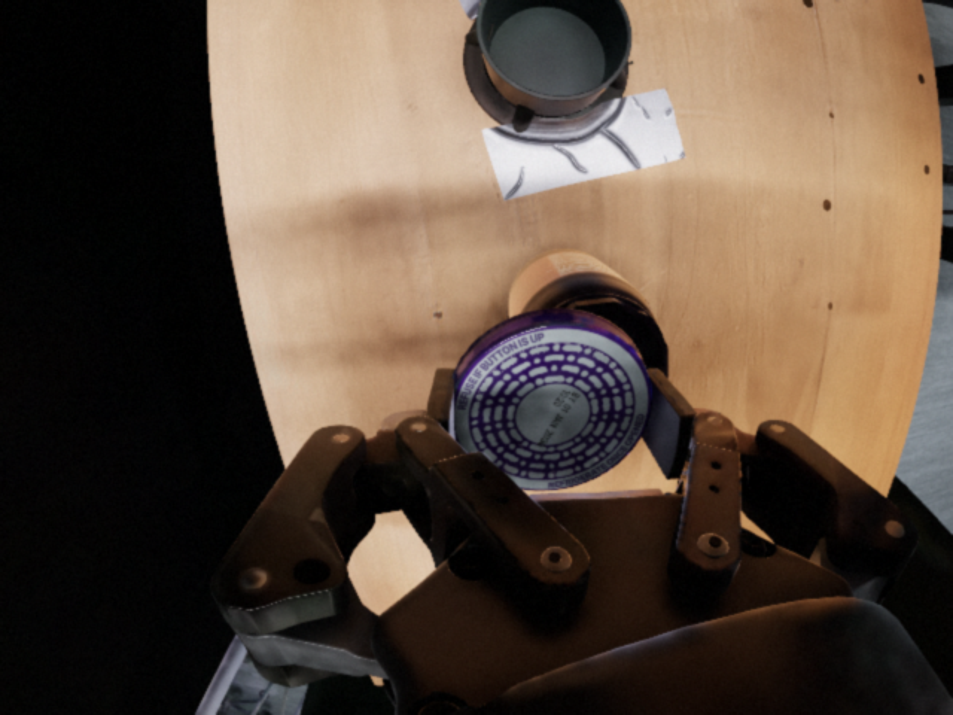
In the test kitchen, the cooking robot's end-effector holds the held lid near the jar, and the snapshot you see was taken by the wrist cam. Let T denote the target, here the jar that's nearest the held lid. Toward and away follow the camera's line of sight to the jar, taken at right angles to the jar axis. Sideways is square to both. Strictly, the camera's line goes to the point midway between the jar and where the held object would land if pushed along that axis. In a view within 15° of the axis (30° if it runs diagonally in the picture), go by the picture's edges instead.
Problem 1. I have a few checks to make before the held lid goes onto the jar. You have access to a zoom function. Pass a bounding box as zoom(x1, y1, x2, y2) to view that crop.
zoom(320, 190, 830, 700)
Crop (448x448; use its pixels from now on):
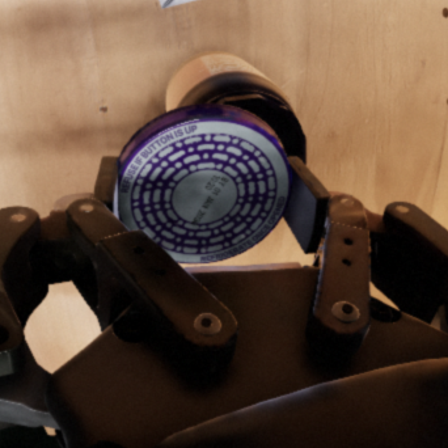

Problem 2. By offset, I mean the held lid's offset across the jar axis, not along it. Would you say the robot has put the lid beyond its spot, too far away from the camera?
No

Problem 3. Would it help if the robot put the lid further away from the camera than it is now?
Yes
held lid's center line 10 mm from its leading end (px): (205, 200)

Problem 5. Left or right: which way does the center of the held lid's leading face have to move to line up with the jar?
right

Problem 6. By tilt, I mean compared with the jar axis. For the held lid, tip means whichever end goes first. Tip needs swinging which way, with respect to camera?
Away from the camera.

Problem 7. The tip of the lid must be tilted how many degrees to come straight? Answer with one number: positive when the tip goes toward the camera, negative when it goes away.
-9.3°
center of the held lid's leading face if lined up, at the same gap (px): (264, 194)
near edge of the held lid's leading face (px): (169, 109)
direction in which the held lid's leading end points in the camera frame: [-0.01, -0.48, 0.88]
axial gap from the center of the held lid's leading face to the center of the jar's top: 35 mm
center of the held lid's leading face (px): (201, 185)
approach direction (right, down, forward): [0.05, -0.34, 0.94]
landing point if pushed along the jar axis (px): (194, 152)
